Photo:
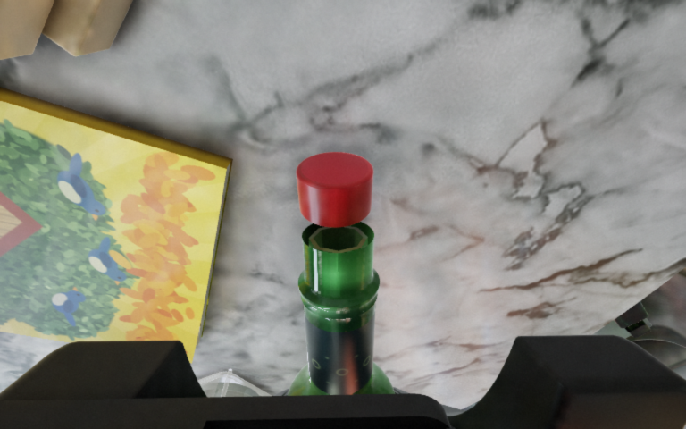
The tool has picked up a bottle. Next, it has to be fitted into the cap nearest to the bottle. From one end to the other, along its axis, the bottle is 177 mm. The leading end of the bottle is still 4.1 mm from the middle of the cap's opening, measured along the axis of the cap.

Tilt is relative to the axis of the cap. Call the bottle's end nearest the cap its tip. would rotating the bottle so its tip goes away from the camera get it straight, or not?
no
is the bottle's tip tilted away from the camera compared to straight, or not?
yes
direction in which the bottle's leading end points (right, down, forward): [-0.01, -0.91, -0.42]
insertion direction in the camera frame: [0.00, -0.80, -0.60]
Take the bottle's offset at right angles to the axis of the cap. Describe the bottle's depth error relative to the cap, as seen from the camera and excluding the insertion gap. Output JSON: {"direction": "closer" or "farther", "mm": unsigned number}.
{"direction": "closer", "mm": 9.6}
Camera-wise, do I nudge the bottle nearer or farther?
farther
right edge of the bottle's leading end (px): (374, 232)
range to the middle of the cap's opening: 9.5 cm
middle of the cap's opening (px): (335, 205)
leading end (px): (338, 233)
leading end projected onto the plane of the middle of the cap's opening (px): (337, 223)
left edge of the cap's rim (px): (300, 205)
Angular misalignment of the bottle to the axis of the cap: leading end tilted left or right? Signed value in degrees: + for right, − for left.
0
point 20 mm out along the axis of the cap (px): (336, 249)
